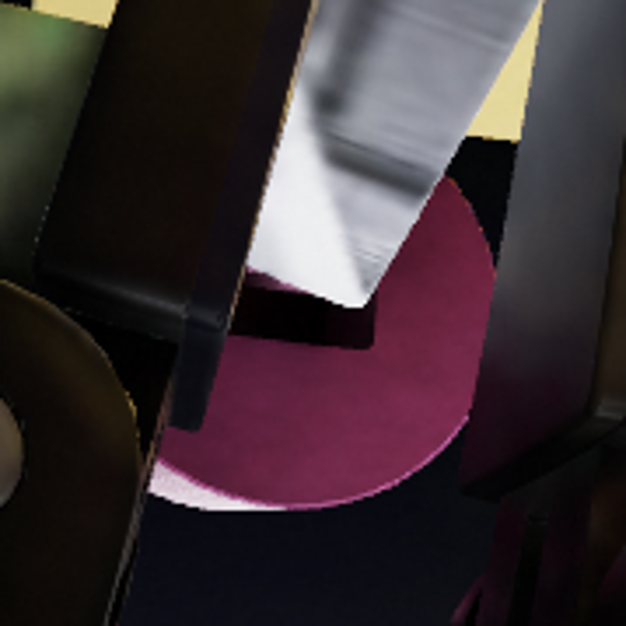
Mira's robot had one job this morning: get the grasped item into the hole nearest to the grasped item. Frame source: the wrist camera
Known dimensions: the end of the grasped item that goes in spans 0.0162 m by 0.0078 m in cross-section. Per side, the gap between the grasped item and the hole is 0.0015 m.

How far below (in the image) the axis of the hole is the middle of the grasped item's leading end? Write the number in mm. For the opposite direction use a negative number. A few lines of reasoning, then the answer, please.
Leading end at [306, 259], hole at [293, 296]
Gap along the axis ≈ 1.0 mm
Pushed straight in, it lands at [304, 260]
Its miss has a component of 36.0 px toward the top of the picture
Scale that way ≈ 8.49 px/mm
Offset = 36.0 / 8.49 = 4.2 mm
Final answer: -4.2

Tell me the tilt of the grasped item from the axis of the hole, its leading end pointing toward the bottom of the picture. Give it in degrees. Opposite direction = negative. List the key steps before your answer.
Leading end at [306, 259]
50 mm back along its center line: [384, 78]
If it were straight, that would be at [441, 142]
The difference has a component of 60.9 px toward the top of the picture
At about 11.72 px/mm, that's 60.9 / 11.72 = 5.2 mm
Its tail end leans asin(5.2 / 50) = 6° that way, so its leading end points toward the bottom of the picture
Final answer: 6

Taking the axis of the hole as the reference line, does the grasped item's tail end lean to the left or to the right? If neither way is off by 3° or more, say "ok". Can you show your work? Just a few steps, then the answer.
Leading end at [306, 259]
50 mm back along its center line: [384, 78]
If it were straight, that would be at [441, 142]
The difference has a component of 55.8 px to the left
At about 12.09 px/mm, that's 55.8 / 12.09 = 4.6 mm
Its tail end leans asin(4.6 / 50) = 5° that way, so its leading end points to the right
Final answer: left

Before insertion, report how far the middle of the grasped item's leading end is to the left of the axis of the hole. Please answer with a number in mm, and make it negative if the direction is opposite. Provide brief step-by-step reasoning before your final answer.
Leading end at [306, 259], hole at [293, 296]
Gap along the axis ≈ 1.0 mm
Pushed straight in, it lands at [304, 260]
Its miss has a component of 10.3 px to the right
Scale that way ≈ 8.78 px/mm
Offset = 10.3 / 8.78 = 1.2 mm
Final answer: -1.2

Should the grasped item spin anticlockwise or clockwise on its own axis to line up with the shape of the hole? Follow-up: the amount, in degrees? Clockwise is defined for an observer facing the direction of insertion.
anticlockwise, 16°

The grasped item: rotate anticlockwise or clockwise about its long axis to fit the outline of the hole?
anticlockwise
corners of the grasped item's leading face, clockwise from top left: [253, 204], [382, 253], [360, 313], [229, 263]
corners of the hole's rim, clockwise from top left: [213, 238], [379, 260], [373, 351], [203, 330]
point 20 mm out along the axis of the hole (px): [334, 264]
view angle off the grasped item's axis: 19°
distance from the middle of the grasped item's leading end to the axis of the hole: 4.4 mm
